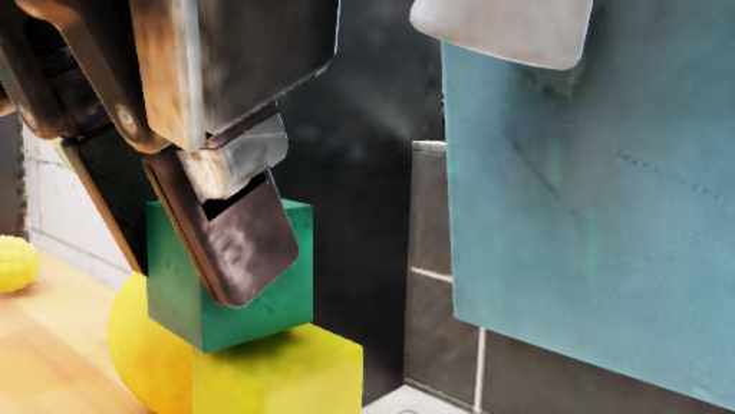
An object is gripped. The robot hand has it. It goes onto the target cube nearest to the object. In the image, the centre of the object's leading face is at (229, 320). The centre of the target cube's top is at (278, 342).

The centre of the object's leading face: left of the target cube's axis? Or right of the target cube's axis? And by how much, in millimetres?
left, 11.5 mm
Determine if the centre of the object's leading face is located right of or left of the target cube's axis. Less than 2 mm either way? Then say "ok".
left
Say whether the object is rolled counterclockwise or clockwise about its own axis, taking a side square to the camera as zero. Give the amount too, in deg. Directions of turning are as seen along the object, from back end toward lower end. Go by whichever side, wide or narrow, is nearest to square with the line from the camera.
counterclockwise, 29.6°
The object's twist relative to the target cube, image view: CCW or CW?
CW
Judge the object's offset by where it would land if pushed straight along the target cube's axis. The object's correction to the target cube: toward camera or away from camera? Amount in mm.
Toward camera, 8.9 mm.
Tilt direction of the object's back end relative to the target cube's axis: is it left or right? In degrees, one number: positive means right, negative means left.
-0.7
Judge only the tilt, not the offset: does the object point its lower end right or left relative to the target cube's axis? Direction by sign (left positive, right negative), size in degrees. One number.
-0.7
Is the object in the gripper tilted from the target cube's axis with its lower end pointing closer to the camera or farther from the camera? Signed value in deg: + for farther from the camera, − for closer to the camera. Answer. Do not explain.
-0.8
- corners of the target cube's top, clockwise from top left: (190, 341), (288, 311), (366, 344), (264, 384)
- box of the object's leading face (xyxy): [146, 294, 313, 355]
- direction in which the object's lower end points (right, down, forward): [-0.02, 0.99, 0.17]
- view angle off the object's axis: 69.8°
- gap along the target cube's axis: 2.6 mm
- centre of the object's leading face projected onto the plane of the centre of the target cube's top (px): (229, 330)
